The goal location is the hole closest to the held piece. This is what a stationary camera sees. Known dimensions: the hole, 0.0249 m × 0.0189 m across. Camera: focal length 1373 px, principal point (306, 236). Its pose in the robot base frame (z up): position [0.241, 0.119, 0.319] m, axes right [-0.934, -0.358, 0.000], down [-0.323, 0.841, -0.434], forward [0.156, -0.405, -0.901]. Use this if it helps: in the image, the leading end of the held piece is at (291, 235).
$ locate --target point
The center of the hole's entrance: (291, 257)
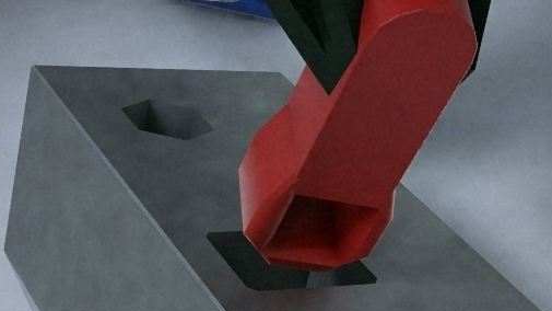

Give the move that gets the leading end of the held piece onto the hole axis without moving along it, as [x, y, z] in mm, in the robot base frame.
[-1.3, 1.2, 1.0]
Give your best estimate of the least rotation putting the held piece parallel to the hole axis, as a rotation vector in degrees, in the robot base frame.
[18, 11, 9]
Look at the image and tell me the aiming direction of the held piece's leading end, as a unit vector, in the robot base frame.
[0.23, 0.35, -0.91]
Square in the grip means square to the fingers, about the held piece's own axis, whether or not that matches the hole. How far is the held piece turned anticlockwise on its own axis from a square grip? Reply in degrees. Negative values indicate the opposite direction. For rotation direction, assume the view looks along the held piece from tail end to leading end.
-11
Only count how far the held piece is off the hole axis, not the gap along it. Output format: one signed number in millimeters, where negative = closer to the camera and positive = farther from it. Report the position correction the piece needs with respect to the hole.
-1.8
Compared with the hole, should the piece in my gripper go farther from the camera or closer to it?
It should go closer to the camera.
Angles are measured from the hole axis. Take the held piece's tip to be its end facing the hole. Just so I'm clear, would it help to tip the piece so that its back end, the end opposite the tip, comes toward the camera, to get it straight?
No
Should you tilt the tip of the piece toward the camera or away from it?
toward
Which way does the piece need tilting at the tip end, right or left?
Right
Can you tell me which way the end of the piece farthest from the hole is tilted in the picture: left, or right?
Right
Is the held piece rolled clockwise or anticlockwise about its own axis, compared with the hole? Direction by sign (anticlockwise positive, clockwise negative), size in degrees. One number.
-16
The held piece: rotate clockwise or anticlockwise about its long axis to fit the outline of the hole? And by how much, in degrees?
anticlockwise, 16°
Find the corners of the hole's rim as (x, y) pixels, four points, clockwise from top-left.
(201, 232), (328, 227), (381, 283), (250, 291)
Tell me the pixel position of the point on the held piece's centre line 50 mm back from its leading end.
(409, 19)
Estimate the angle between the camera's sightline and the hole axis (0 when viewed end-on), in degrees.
63°
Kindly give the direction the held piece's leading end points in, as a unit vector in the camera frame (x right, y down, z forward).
[-0.34, 0.61, 0.71]
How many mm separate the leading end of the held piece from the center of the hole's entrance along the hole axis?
3.1 mm
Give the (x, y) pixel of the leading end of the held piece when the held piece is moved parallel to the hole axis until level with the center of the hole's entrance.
(287, 251)
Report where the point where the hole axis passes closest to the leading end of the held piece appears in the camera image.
(295, 241)
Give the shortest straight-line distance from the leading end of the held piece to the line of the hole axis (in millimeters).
2.0 mm
